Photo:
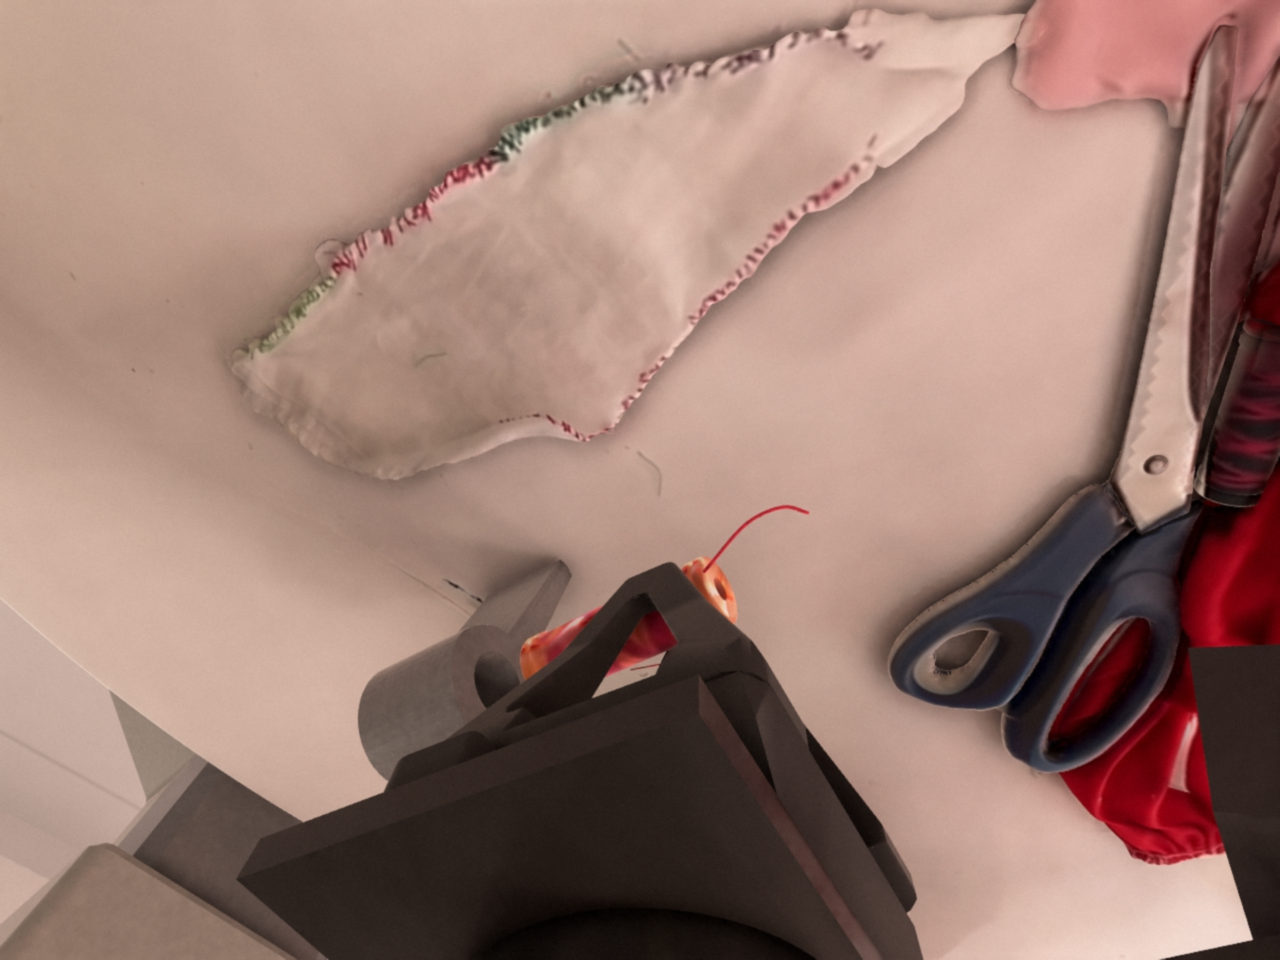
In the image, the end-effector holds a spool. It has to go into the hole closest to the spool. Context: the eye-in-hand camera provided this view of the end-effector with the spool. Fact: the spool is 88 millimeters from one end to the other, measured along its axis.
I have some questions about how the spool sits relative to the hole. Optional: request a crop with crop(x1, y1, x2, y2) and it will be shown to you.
crop(370, 490, 750, 870)
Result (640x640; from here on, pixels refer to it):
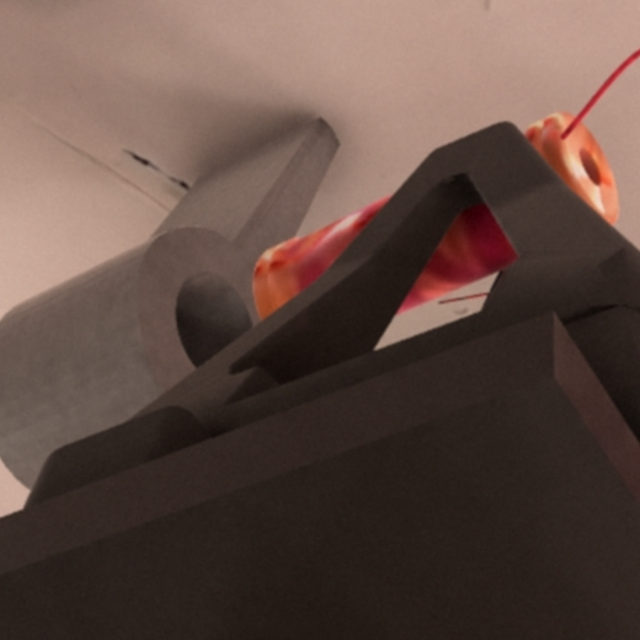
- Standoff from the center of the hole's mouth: 18.0 mm
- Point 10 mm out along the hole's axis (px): (260, 309)
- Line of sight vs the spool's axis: 56°
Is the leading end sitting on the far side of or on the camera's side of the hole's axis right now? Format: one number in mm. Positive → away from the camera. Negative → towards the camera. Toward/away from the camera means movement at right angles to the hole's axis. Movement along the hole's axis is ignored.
-3.8
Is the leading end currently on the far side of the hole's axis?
No
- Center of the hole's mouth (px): (217, 328)
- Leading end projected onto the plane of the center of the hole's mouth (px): (206, 338)
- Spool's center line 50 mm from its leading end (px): (537, 189)
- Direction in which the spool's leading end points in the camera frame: [-0.82, 0.44, 0.36]
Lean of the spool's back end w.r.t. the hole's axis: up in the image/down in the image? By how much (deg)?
Up, 1°
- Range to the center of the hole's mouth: 22.8 cm
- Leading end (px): (286, 303)
